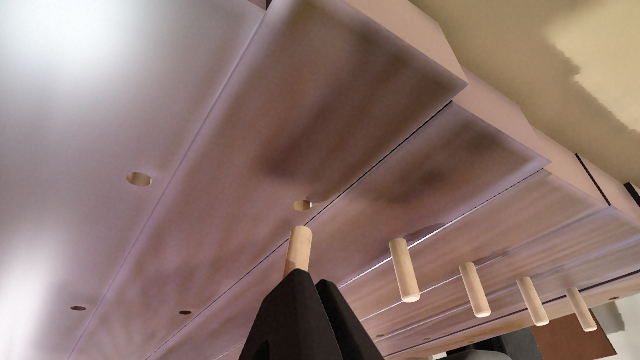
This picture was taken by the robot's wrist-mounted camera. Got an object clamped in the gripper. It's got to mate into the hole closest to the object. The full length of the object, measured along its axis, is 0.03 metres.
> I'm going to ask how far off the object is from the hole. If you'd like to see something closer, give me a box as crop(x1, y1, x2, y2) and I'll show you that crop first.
crop(260, 200, 360, 300)
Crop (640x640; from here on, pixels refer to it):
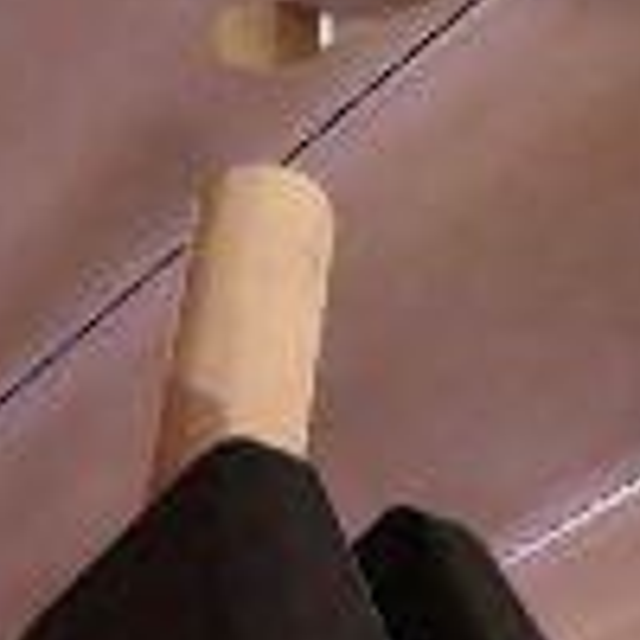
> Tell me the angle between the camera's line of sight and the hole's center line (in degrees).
57.2
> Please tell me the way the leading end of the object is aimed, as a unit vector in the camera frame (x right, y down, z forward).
[0.10, -0.77, 0.63]
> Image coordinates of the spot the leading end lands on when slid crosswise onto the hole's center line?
[281, 189]
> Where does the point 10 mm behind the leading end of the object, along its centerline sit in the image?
[231, 420]
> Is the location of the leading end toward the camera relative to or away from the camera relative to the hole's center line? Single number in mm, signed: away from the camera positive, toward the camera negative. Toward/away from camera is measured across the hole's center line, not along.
0.3
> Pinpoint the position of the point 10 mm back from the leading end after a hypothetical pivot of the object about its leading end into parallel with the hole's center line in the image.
[283, 426]
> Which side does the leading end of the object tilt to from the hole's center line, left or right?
Right
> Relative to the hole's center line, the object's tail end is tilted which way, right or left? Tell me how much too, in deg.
11.1° left
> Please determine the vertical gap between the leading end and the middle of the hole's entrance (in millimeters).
7.4
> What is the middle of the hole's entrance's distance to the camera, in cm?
9.9 cm
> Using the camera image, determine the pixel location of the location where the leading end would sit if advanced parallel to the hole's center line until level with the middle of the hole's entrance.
[256, 40]
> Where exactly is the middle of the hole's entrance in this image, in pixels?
[270, 34]
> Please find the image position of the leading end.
[267, 194]
